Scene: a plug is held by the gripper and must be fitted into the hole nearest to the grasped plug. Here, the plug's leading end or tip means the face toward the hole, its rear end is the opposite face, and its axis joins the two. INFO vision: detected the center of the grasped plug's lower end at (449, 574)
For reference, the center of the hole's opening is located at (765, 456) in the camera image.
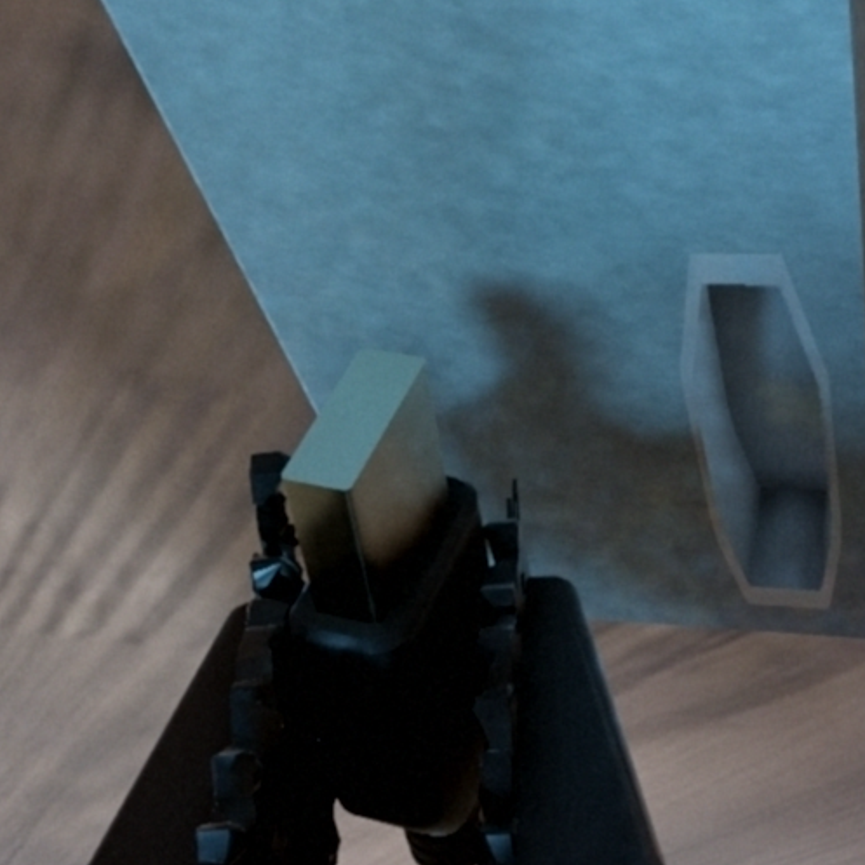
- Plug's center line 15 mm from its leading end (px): (364, 739)
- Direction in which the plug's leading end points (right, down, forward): [0.39, -0.63, 0.67]
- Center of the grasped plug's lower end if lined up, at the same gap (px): (750, 629)

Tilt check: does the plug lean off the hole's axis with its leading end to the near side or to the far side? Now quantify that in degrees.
Far side, 15°

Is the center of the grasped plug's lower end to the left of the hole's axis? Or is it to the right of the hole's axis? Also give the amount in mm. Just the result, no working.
Left, 21 mm

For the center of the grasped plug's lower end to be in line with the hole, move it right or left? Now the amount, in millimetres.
Right, 21 mm

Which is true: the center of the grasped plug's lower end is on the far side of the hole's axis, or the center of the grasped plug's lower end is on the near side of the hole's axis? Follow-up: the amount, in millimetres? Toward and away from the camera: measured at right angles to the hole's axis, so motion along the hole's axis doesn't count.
Near side, 2 mm

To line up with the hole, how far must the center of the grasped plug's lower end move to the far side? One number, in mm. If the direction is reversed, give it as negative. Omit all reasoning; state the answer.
+2

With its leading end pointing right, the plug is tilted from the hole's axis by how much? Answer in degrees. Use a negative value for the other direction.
+12

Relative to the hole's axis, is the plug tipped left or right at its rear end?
Left
